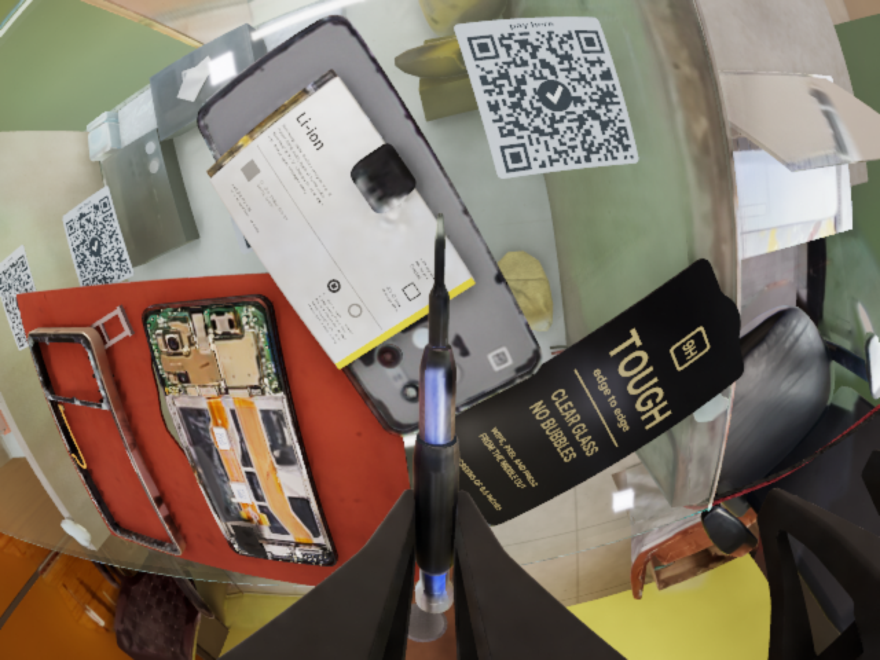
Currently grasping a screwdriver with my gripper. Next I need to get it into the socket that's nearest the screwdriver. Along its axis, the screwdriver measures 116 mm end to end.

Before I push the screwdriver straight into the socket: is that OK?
No. Tilt the screwdriver's back end 3° right, pivoting on its leading end. Move the screwdriver 3 mm left and 5 mm away from the camera. Then push it straight in.
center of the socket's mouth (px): (422, 622)
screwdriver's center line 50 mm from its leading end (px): (435, 493)
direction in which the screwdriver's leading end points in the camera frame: [-0.01, 0.95, 0.32]
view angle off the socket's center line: 29°
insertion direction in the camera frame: [-0.07, 0.94, 0.34]
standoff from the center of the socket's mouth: 27 mm
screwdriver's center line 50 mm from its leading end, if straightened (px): (446, 495)
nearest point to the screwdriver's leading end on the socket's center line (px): (425, 585)
